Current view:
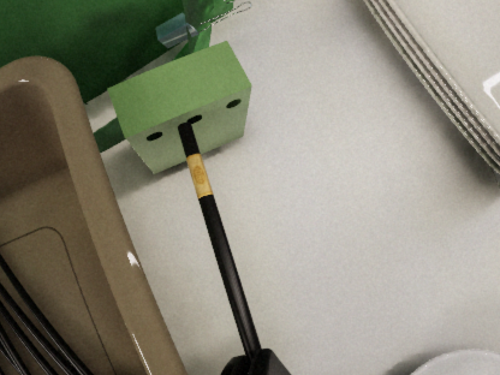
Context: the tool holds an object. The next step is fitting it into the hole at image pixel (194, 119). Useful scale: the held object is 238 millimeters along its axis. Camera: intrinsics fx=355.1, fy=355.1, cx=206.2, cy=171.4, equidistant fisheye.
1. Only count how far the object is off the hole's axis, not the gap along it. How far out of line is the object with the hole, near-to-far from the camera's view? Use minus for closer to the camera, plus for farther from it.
-9.0 mm

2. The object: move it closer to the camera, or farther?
Farther

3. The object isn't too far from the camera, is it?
No, it isn't.

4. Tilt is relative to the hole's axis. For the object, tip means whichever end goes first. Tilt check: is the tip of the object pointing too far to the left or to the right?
right

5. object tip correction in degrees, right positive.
-6

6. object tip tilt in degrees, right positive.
6

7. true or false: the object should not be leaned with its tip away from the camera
true

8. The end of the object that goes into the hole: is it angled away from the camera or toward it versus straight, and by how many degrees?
Away from the camera, 8°

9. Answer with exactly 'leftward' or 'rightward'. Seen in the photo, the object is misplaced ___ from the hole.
leftward
